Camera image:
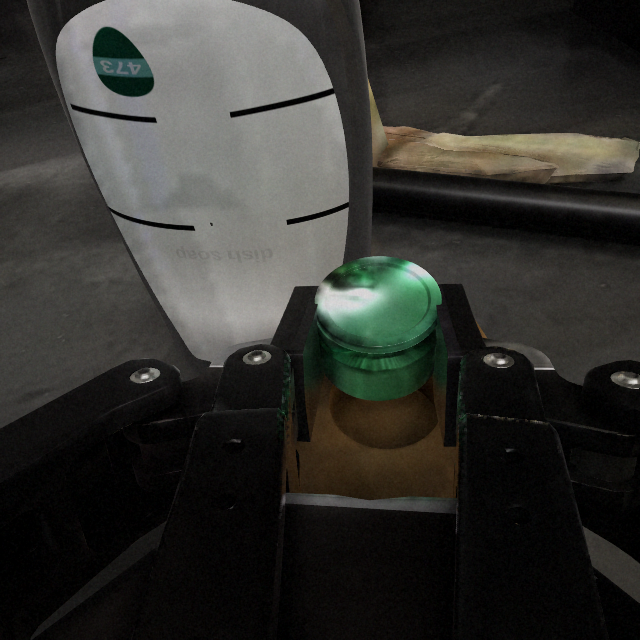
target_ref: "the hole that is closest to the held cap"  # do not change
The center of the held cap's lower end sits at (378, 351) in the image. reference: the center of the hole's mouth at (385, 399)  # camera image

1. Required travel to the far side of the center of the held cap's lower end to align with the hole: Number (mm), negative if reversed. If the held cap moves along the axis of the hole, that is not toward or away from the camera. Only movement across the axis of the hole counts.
2.2
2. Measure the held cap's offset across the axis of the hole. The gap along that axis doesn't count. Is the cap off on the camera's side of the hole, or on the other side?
the camera's side
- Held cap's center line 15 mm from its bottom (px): (376, 312)
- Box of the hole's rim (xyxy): [329, 356, 442, 449]
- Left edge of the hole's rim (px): (328, 399)
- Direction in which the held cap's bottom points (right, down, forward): [0.10, 0.67, 0.74]
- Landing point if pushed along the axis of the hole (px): (379, 405)
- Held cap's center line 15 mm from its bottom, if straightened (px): (377, 309)
